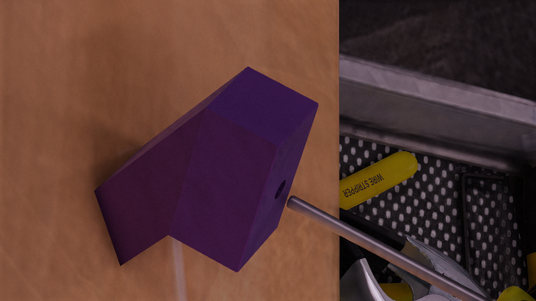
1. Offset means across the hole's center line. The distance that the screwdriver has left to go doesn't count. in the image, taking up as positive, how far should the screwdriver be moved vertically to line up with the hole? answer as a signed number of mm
+1.8 mm

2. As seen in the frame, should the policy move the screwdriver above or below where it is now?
Above

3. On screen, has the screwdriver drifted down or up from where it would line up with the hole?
Down

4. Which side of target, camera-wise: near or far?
Far.

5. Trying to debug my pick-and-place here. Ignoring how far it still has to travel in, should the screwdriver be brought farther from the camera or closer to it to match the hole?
Closer
